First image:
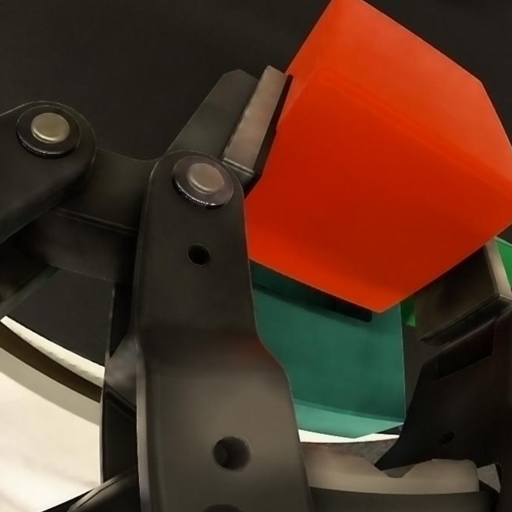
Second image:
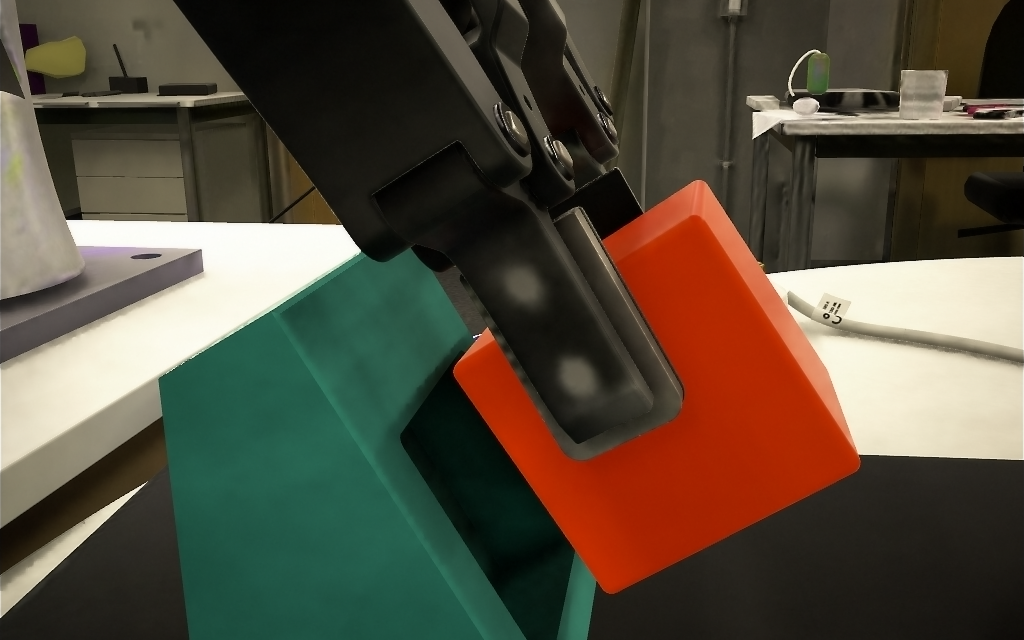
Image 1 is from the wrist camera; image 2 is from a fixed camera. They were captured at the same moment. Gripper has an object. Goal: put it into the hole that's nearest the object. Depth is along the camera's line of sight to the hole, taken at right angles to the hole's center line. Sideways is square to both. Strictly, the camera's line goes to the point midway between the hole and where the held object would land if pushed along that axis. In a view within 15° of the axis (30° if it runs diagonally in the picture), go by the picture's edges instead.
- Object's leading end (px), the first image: (312, 209)
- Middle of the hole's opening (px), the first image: (304, 230)
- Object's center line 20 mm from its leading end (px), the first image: (353, 165)
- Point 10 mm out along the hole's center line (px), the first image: (321, 212)
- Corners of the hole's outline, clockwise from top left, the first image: (248, 148), (368, 206), (372, 324), (208, 262)
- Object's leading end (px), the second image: (550, 435)
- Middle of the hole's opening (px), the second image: (501, 494)
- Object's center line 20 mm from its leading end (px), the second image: (635, 385)
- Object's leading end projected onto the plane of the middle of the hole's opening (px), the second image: (493, 464)
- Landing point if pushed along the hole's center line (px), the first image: (289, 236)

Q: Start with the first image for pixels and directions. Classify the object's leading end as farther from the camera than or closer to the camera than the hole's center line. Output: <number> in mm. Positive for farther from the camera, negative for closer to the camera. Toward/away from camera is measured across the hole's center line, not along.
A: -6.3

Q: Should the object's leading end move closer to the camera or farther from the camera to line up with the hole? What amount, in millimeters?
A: 6.3 mm farther

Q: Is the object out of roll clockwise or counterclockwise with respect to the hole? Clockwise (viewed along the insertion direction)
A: Clockwise

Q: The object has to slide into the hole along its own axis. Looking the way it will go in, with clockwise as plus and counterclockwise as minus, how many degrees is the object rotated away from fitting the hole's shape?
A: +2°

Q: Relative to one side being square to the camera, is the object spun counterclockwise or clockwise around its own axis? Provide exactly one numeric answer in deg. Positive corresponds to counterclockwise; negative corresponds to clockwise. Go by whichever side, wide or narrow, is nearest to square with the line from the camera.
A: 23

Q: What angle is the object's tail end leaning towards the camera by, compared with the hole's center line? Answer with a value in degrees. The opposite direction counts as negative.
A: 3

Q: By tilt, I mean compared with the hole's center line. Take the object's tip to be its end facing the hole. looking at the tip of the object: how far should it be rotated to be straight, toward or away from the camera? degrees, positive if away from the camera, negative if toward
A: -3°

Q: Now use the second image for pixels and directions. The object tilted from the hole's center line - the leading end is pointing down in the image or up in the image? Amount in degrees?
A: 3° down

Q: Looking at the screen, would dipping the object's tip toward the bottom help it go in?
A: No
